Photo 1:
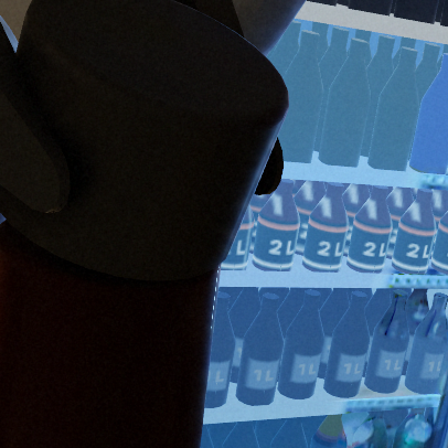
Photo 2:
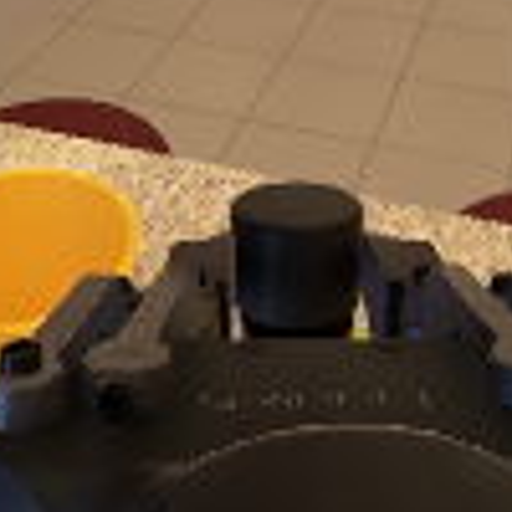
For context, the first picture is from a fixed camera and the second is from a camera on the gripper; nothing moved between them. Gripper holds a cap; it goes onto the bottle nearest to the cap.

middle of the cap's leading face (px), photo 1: [116, 204]
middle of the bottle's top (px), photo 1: [113, 240]
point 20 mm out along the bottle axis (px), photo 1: [127, 93]
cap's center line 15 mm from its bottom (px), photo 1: [148, 110]
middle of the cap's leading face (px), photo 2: [295, 296]
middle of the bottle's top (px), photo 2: [296, 309]
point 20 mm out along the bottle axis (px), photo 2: [299, 246]
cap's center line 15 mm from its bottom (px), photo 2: [296, 238]
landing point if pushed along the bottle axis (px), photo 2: [295, 310]
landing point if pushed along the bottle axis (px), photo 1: [113, 238]
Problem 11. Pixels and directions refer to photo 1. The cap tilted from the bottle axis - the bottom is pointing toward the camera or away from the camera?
away
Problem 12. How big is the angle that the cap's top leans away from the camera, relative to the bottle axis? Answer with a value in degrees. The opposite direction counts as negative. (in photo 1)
-15
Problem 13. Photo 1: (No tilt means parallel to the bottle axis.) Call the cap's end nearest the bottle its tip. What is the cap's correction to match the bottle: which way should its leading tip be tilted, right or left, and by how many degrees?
Right, 10 degrees
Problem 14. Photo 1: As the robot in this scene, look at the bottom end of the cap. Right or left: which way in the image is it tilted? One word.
left
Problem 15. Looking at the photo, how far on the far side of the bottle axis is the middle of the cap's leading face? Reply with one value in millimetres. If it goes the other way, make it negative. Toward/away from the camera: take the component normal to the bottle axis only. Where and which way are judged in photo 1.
+0.7
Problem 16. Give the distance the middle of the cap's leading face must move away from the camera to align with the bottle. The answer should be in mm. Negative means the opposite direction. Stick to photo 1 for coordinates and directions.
-0.7
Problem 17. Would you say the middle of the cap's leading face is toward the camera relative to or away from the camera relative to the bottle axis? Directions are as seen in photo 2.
toward
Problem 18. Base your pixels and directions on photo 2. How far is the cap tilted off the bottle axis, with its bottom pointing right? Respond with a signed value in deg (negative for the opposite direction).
+1
